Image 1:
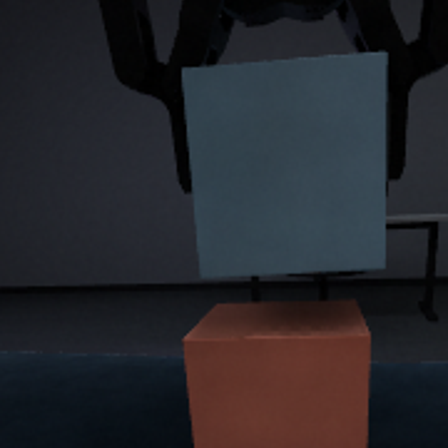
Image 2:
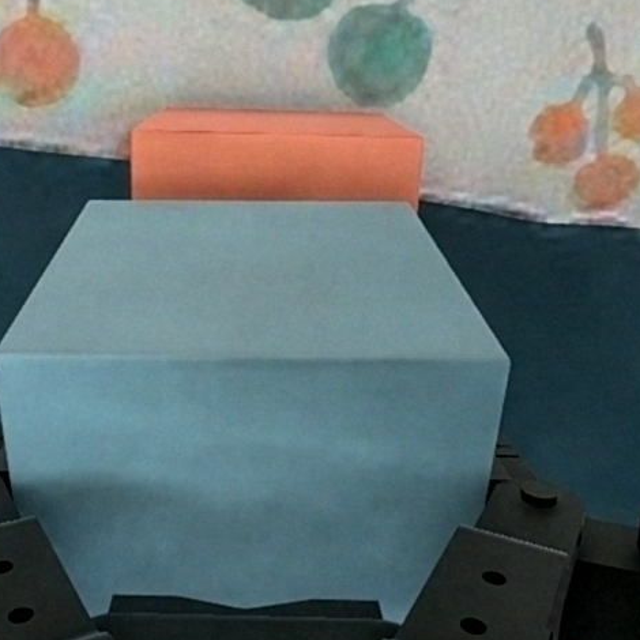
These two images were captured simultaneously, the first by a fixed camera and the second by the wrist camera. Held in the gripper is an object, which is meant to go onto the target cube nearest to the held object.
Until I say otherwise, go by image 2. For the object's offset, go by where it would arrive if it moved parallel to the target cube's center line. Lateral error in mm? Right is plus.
-6.1 mm
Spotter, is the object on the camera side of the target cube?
No
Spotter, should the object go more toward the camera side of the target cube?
Yes
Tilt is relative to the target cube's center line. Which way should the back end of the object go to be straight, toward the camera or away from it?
Toward the camera, by 7°.
